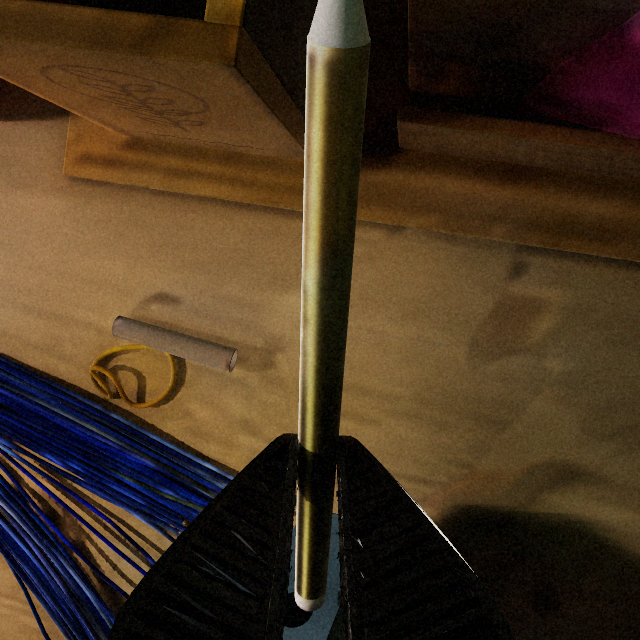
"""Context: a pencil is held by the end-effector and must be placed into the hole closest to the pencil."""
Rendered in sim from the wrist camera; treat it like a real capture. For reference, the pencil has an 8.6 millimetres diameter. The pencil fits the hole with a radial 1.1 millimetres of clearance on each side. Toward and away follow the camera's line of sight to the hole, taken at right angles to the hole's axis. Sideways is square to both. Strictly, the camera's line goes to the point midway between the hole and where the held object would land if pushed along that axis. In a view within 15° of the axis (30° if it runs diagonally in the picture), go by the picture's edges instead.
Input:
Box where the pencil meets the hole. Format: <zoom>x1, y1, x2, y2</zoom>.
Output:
<zoom>240, 500, 380, 640</zoom>
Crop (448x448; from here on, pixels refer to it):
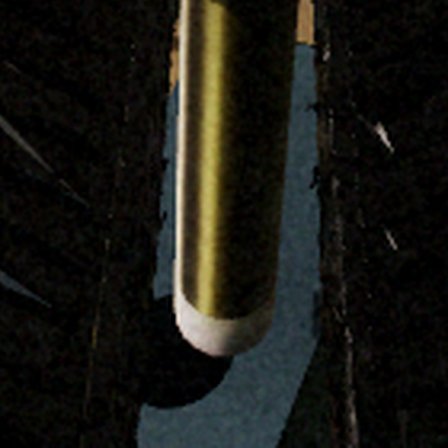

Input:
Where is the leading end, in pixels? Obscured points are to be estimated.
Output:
(224, 312)

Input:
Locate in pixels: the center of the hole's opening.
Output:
(176, 349)

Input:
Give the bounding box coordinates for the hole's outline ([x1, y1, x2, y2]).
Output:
[116, 292, 235, 408]

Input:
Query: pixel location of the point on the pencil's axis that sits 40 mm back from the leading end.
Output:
(238, 41)

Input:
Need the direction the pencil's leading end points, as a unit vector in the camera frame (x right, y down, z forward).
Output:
[-0.04, 0.77, 0.64]

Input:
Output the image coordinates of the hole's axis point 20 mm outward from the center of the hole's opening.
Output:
(120, 219)

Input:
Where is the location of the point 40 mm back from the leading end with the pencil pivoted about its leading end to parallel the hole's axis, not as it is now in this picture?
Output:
(108, 24)

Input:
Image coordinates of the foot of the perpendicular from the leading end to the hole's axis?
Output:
(162, 319)

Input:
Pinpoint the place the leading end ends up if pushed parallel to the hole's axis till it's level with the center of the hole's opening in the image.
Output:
(236, 343)

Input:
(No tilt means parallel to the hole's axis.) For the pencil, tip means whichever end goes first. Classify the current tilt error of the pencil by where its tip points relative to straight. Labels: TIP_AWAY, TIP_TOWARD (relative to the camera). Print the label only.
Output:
TIP_AWAY

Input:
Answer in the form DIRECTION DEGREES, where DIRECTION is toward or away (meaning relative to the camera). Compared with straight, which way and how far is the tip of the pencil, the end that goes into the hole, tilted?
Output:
away 8

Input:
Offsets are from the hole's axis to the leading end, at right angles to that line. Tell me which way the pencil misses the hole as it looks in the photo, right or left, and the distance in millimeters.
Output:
Right, 5.0 millimeters

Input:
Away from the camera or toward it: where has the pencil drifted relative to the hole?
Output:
Toward it

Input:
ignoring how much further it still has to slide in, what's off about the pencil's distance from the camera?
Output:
it's too close

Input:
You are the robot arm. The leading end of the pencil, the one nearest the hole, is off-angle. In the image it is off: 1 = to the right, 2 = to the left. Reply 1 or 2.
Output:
2

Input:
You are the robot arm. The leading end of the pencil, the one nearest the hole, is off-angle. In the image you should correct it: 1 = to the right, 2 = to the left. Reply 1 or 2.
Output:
1
